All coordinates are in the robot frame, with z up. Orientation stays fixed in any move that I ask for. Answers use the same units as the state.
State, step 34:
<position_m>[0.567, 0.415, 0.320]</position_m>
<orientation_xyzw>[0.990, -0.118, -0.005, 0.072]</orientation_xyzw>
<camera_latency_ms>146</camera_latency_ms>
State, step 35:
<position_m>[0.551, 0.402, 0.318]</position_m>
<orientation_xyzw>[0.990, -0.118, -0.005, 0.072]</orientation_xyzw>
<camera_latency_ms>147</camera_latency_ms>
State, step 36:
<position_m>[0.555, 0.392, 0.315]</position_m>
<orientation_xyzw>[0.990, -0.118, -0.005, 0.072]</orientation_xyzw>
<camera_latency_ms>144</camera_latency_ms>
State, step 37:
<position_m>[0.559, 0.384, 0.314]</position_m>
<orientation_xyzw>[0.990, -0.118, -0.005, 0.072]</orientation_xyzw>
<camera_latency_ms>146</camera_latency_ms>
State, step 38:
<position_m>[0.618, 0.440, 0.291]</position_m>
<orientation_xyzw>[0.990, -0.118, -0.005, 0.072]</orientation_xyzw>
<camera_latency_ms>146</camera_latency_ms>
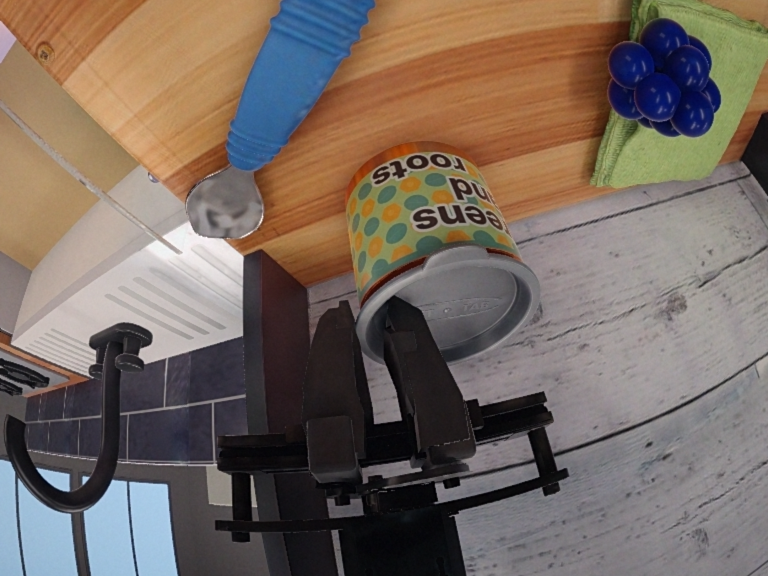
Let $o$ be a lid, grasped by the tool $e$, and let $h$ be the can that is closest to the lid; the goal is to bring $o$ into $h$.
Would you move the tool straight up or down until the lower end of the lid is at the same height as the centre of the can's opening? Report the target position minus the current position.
[0.000, 0.000, -0.006]
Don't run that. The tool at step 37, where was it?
[0.559, 0.384, 0.314]
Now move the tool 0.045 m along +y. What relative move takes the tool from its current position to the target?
[0.000, 0.045, 0.000]
